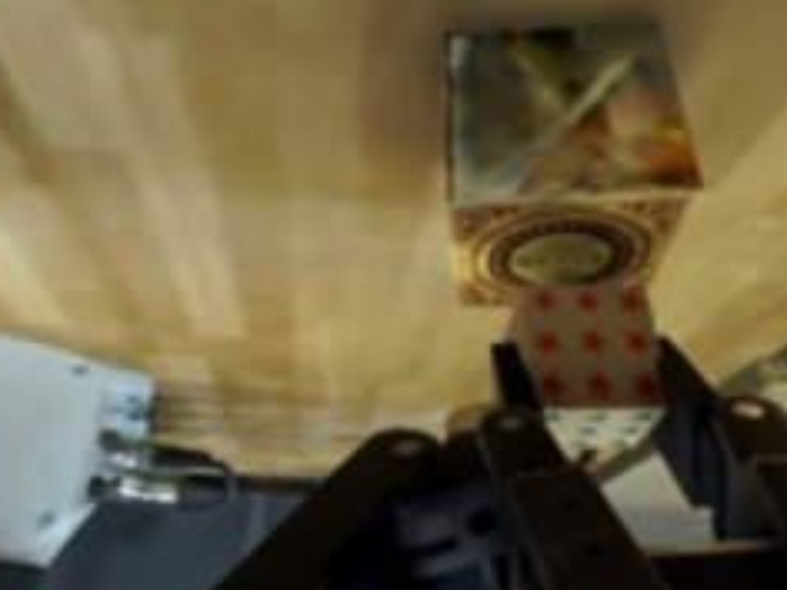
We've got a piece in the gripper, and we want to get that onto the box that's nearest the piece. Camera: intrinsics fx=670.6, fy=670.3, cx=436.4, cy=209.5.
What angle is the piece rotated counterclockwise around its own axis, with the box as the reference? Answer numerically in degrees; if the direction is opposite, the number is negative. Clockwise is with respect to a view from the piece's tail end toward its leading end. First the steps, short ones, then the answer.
Across its leading end, its midline runs from (510, 310) to (628, 311)
Matched to the box, that would run from (509, 314) to (629, 308)
So it's rolled about 7° clockwise
Final answer: -7
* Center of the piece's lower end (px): (569, 311)
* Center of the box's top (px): (559, 259)
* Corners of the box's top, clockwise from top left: (446, 202), (699, 190), (647, 303), (456, 310)
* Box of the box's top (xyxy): [446, 190, 699, 310]
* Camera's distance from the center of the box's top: 18.2 cm
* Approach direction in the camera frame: [-0.01, -0.84, 0.55]
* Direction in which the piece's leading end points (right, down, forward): [-0.02, -0.82, 0.57]
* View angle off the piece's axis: 64°
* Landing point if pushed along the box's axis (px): (562, 258)
